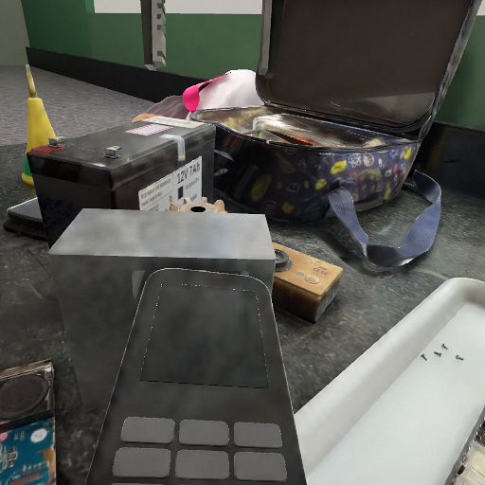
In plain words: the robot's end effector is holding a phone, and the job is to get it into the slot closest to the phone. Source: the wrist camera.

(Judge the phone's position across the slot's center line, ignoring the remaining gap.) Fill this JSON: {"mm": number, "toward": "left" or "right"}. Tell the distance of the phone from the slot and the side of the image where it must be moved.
{"mm": 7, "toward": "left"}
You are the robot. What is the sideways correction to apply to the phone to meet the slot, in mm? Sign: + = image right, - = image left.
-7 mm
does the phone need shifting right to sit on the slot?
no
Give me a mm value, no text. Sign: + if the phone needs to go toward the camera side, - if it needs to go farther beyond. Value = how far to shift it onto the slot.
-8
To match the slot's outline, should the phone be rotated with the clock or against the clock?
against
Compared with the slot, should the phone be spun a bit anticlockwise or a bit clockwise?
anticlockwise
